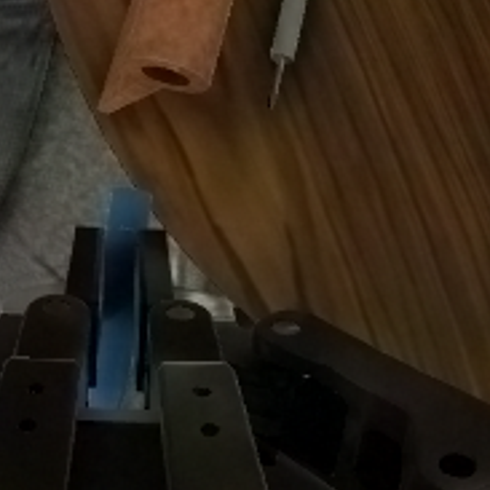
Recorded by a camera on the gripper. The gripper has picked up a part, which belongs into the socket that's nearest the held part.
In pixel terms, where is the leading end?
(131, 192)
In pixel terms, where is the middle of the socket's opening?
(165, 76)
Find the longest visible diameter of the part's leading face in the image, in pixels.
41
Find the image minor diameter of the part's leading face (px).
9
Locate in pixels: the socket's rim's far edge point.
(163, 82)
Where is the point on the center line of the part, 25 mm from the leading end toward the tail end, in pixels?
(119, 290)
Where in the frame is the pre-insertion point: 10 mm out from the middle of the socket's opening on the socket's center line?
(155, 111)
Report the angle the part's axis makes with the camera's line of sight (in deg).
78
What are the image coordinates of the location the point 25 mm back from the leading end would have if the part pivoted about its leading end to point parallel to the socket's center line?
(103, 287)
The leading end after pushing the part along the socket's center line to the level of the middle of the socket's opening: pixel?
(165, 75)
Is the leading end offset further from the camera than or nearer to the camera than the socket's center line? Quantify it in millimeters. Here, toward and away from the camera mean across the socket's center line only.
Unclear from this view: probably between 6.0 mm nearer and 4.0 mm further. I'd look again from closer, or from another side.
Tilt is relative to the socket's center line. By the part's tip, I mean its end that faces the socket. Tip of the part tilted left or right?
Left
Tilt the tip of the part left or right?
Right
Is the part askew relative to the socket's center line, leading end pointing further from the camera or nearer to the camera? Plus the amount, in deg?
5° further
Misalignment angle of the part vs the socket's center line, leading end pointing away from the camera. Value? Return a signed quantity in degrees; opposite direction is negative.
+5
